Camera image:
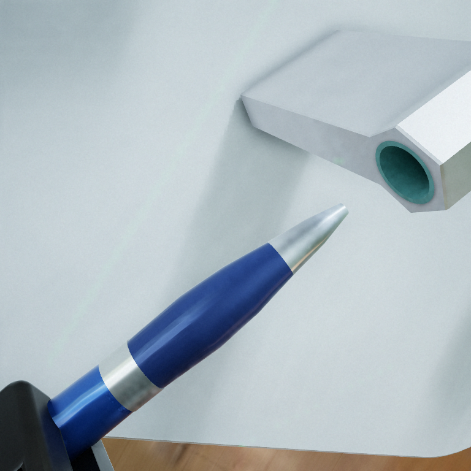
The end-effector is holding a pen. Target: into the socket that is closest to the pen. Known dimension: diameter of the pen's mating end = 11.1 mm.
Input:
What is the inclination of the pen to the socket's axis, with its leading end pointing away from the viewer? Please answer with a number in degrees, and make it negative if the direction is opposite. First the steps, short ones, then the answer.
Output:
If it were straight, the pen would be seen about 66° from end-on
It's seen about 74° from end-on
Its rear end leans 74 - 66 = 8° away from the viewer, so its leading end points toward the viewer
So: -8
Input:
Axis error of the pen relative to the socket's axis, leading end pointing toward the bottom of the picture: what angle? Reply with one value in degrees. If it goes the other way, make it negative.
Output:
-1
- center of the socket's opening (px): (403, 173)
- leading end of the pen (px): (344, 208)
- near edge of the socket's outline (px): (418, 161)
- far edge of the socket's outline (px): (390, 183)
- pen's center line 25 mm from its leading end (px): (236, 293)
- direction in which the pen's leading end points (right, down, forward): [0.79, -0.61, 0.07]
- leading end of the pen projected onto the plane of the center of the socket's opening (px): (398, 167)
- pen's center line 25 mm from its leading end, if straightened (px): (236, 291)
